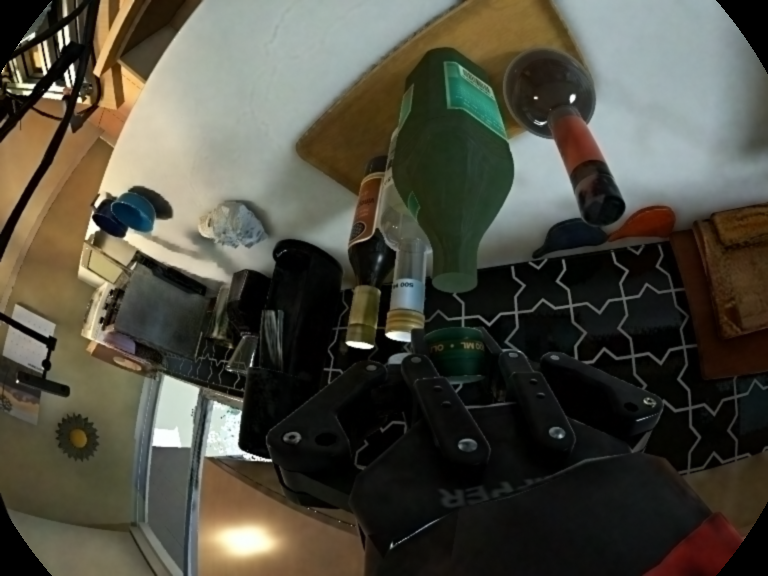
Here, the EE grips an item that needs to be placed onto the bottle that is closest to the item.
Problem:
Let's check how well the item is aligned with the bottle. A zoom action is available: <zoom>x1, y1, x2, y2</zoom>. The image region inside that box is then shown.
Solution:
<zoom>390, 250, 560, 420</zoom>
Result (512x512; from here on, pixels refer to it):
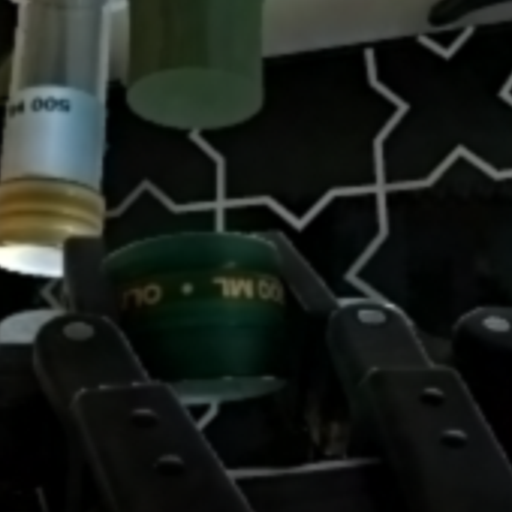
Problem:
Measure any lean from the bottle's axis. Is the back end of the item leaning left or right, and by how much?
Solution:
Right, 7°
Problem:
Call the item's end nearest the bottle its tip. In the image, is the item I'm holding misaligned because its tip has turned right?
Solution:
No
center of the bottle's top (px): x=195, y=100
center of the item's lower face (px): x=189, y=258
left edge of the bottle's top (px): x=125, y=99
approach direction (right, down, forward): [0.11, -0.90, 0.42]
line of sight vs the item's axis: 74°
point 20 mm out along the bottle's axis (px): x=192, y=203
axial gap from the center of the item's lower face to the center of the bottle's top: 30 mm
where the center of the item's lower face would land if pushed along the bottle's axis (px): x=194, y=100
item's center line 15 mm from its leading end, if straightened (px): x=185, y=344
